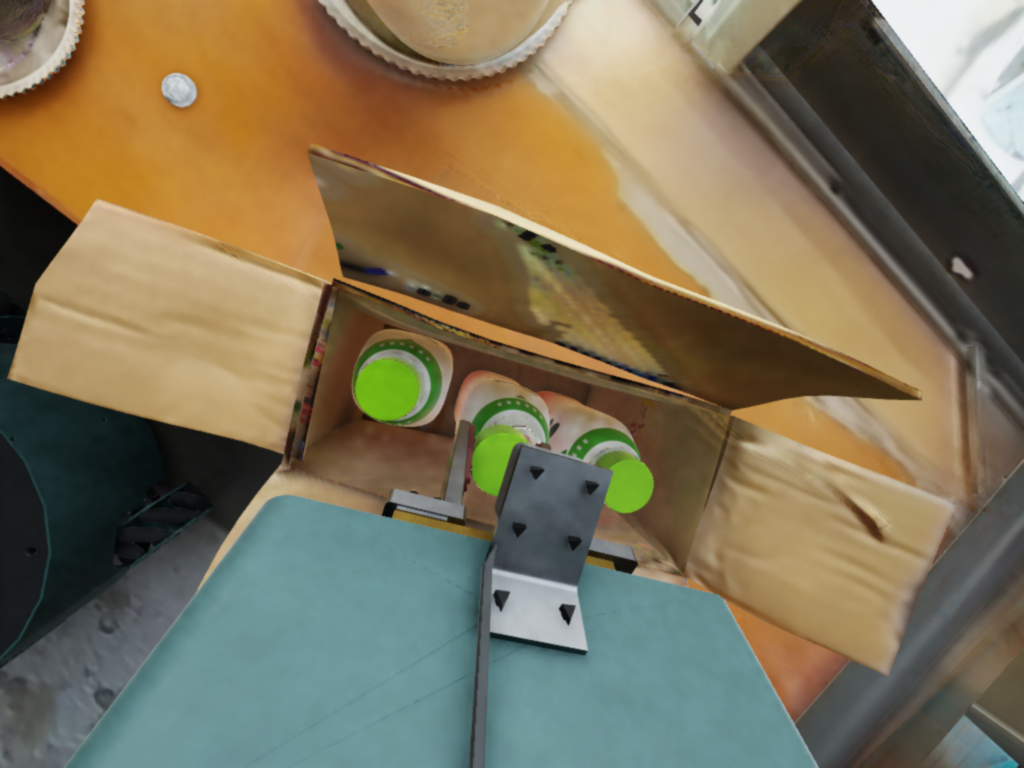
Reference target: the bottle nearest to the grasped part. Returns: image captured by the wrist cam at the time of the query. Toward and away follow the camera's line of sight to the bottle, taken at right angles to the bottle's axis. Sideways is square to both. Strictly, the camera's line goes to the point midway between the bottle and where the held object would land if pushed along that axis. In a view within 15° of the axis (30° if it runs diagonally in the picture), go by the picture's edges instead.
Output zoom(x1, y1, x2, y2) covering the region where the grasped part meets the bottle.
zoom(430, 360, 590, 520)
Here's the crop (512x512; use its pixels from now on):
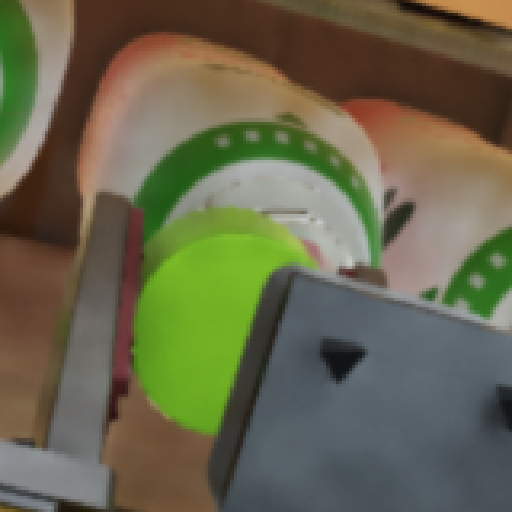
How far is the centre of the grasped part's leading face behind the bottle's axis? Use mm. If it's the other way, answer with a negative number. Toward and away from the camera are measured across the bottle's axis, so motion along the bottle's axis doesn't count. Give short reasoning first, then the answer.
Leading end at (222, 306), bottle at (282, 297)
Gap along the axis ≈ 9.9 mm
Pushed straight on, it lands at (215, 289)
Its miss has a component of 38.1 px toward the viewer
Scale that way ≈ 5.95 px/mm
Offset = 38.1 / 5.95 = 6.4 mm
So: -6.4
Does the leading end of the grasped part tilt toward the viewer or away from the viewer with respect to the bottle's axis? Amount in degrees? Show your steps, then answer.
Leading end at (222, 306)
10 mm back along its center line: (229, 324)
If it were straight, that would be at (229, 324)
The difference has a component of 0.2 px toward the viewer
At about 6.56 px/mm, that's 0.2 / 6.56 = 0.0 mm
Its tail end leans asin(0.0 / 10) = 0° that way
So: 0°
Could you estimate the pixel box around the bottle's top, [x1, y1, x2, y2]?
[207, 223, 355, 370]
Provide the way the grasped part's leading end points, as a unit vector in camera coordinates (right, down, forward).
[-0.14, -0.10, 0.99]
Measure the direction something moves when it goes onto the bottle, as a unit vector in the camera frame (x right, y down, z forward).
[-0.14, -0.10, 0.99]
